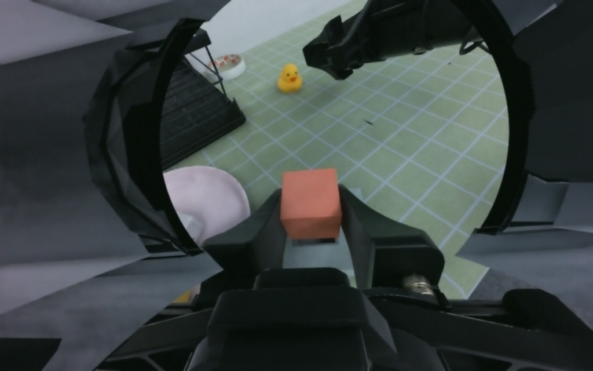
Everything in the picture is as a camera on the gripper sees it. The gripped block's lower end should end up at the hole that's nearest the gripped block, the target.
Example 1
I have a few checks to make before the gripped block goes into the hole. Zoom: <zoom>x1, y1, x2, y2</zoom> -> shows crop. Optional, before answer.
<zoom>270, 160, 390, 280</zoom>
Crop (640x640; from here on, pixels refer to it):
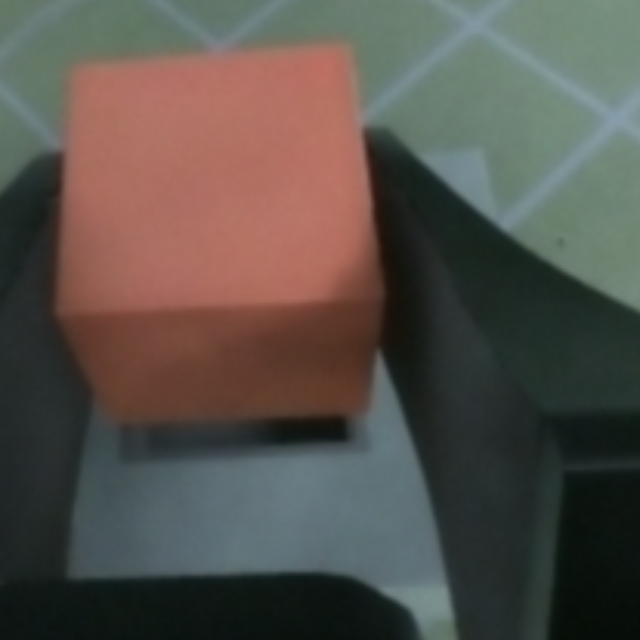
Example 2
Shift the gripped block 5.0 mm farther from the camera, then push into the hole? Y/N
No. Swing the gripped block's upper end 2.0 degrees closer to the camera, pivoting on its leading end. Then make that move, and push it straight in.
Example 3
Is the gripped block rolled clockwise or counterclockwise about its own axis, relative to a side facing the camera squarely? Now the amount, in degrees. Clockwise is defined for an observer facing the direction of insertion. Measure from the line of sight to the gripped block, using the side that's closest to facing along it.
Clockwise, 5.4 degrees
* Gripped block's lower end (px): [231, 301]
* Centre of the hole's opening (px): [236, 340]
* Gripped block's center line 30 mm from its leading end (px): [214, 190]
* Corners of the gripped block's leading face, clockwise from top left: [112, 204], [343, 189], [371, 415], [105, 425]
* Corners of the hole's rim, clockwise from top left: [130, 252], [332, 239], [357, 441], [130, 451]
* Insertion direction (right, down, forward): [0.14, 0.54, 0.83]
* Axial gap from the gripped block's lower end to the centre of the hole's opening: 27.6 mm
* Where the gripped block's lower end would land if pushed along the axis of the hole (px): [241, 368]
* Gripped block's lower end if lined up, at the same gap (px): [224, 269]
